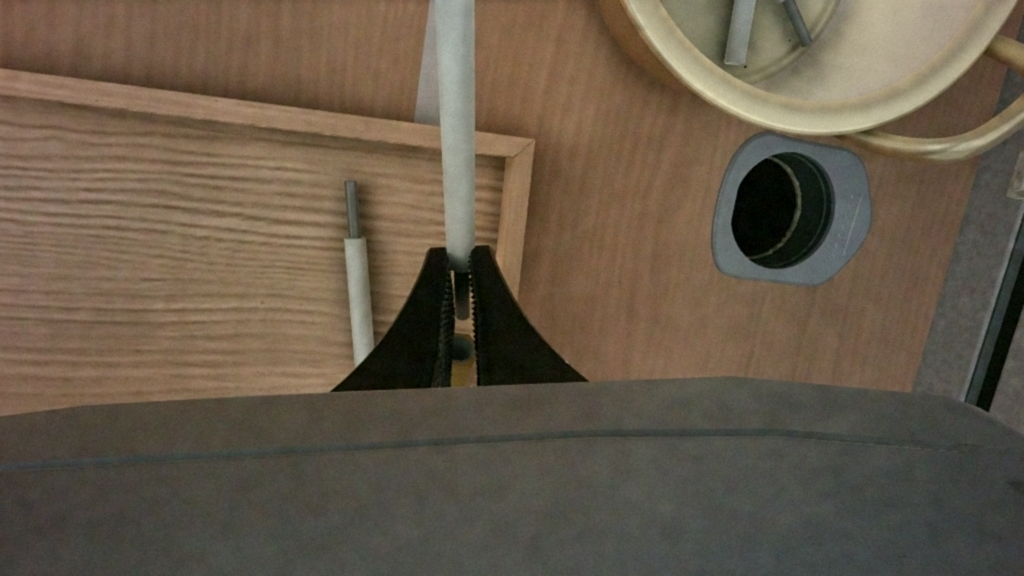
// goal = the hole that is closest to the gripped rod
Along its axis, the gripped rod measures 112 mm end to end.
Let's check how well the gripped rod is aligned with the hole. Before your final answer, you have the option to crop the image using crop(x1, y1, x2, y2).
crop(390, 230, 600, 440)
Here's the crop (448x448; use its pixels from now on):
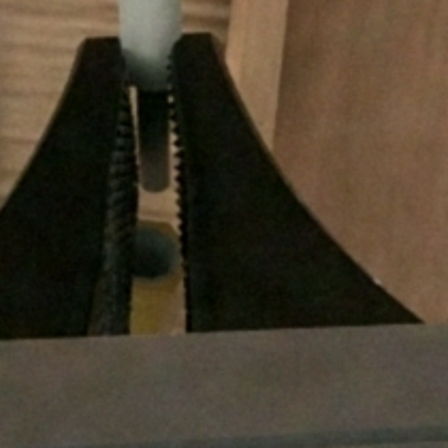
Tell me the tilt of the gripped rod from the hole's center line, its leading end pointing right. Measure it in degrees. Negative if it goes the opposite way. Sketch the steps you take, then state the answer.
Leading end at (155, 182)
30 mm back along its center line: (151, 27)
If it were straight, that would be at (200, 30)
The difference has a component of 47.7 px left
At about 7.61 px/mm, that's 47.7 / 7.61 = 6.3 mm
Its tail end leans asin(6.3 / 30) = 12° that way, so its leading end points right
Answer: +12
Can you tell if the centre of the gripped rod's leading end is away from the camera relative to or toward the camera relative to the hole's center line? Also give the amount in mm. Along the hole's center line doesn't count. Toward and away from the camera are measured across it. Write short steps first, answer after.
Leading end at (155, 182), hole at (144, 253)
Gap along the axis ≈ 21.4 mm
Pushed straight in, it lands at (128, 273)
Its miss has a component of 23.1 px toward the camera
Scale that way ≈ 4.75 px/mm
Offset = 23.1 / 4.75 = 4.9 mm
Answer: toward, 4.9 mm
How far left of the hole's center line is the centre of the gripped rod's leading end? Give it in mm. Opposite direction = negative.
+1.7
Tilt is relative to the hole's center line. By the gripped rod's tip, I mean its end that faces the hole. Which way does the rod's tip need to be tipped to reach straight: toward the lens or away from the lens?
Toward the lens, by 3°.
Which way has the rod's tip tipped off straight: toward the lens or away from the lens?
Away from the lens, by 3°.
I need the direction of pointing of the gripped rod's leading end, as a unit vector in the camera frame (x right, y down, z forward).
[-0.04, 0.71, 0.70]
